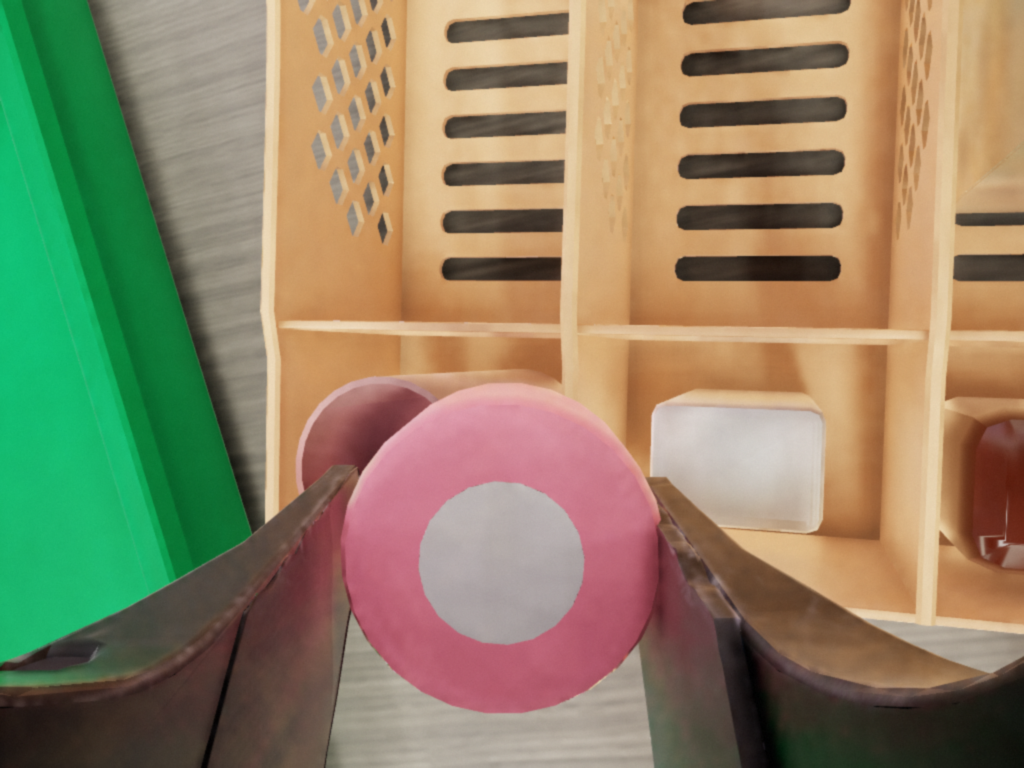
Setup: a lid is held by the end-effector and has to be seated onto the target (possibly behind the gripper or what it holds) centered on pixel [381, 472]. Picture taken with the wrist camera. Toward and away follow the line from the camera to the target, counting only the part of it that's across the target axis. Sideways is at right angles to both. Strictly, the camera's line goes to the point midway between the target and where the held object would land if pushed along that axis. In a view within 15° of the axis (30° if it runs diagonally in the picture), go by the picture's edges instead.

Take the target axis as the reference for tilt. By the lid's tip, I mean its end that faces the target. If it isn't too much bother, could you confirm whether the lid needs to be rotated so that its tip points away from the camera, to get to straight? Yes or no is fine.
No
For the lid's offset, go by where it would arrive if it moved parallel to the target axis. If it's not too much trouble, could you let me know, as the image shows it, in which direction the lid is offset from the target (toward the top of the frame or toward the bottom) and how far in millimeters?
Toward the bottom of the frame, 16.8 mm
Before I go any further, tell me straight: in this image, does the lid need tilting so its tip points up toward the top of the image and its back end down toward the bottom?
No
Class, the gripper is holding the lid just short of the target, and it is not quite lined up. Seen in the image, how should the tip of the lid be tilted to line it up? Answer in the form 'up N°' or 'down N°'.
down 7.9°
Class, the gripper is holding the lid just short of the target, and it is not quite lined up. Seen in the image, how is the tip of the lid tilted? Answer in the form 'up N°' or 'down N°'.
up 7.9°
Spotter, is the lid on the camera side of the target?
Yes
